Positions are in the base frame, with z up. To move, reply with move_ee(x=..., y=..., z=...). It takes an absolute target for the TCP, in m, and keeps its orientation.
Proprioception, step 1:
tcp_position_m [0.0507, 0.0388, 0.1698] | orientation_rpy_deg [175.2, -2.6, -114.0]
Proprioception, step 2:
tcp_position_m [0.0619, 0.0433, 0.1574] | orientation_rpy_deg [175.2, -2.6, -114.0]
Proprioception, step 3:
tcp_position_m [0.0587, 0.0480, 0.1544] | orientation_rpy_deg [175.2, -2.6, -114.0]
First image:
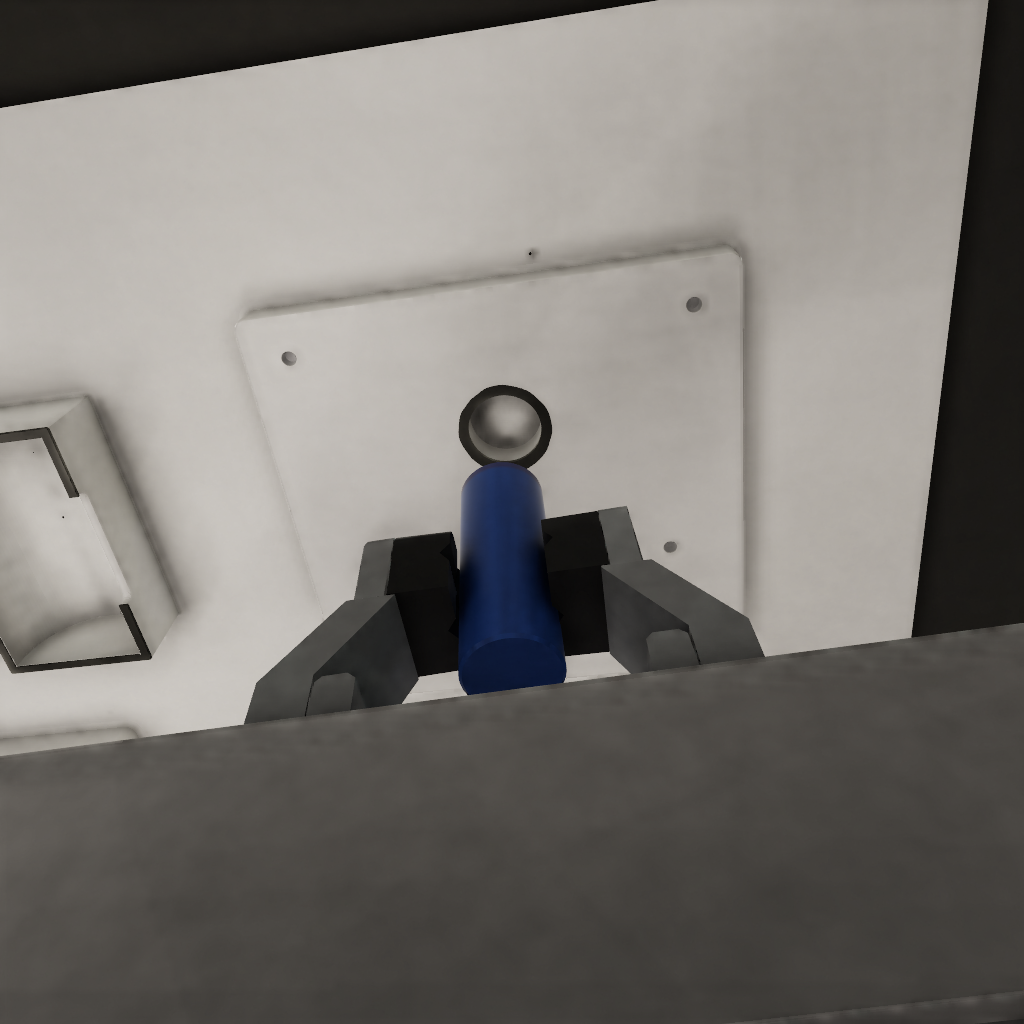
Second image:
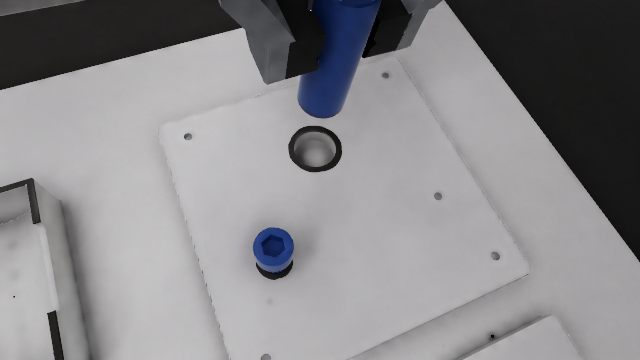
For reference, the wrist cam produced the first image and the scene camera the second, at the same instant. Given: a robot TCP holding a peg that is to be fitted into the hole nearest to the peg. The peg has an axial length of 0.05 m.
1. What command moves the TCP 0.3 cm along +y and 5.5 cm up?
move_ee(x=0.0587, y=0.0510, z=0.2094)

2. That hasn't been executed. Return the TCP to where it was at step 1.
move_ee(x=0.0507, y=0.0388, z=0.1698)

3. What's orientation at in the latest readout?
[175.2, -2.6, -114.0]
